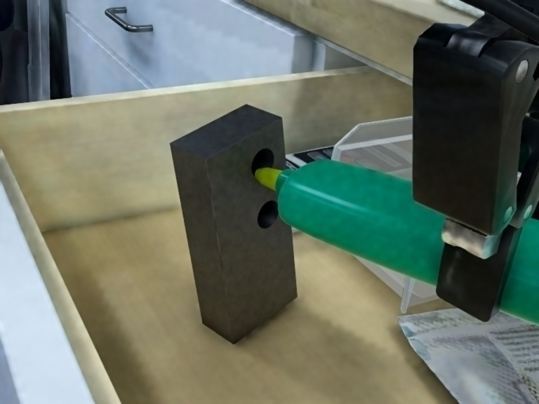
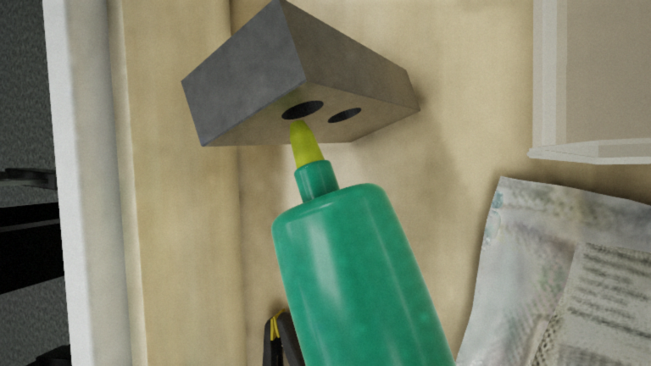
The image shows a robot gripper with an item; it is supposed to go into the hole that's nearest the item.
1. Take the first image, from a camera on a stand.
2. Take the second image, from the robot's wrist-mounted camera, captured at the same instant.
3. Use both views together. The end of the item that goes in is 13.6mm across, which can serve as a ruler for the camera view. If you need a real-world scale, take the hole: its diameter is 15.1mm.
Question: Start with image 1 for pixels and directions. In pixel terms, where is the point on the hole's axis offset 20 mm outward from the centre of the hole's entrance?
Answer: [293, 176]

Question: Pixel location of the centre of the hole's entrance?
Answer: [262, 163]

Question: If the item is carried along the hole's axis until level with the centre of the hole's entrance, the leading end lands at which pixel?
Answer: [255, 172]

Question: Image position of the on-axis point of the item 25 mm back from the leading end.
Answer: [297, 187]

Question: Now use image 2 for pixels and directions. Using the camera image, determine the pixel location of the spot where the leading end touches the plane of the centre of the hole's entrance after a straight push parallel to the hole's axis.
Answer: [295, 117]

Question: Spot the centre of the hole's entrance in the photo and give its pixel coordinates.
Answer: [302, 110]

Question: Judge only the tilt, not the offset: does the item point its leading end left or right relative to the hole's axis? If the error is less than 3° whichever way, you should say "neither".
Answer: neither

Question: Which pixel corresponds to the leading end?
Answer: [296, 122]

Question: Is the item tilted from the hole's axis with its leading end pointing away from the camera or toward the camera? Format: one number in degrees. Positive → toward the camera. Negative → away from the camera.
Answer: -4

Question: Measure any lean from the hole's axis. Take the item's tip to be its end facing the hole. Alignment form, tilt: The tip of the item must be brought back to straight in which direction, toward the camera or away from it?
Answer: The tip must be brought back 4° toward the camera.

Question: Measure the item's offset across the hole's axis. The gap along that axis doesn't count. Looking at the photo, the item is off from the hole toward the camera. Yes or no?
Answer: No

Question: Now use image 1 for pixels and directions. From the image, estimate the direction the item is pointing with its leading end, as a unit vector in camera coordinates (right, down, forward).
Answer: [-0.73, -0.27, 0.63]

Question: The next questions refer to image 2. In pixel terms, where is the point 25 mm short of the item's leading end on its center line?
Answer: [319, 188]

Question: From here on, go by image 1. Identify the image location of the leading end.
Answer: [258, 173]

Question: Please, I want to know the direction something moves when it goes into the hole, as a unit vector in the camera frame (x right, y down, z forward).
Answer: [-0.71, -0.34, 0.62]

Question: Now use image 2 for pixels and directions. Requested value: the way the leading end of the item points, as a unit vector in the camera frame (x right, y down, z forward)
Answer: [-0.32, -0.94, 0.14]

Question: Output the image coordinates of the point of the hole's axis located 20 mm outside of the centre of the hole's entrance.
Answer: [321, 165]

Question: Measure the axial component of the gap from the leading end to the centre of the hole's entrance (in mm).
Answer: 2.0 mm
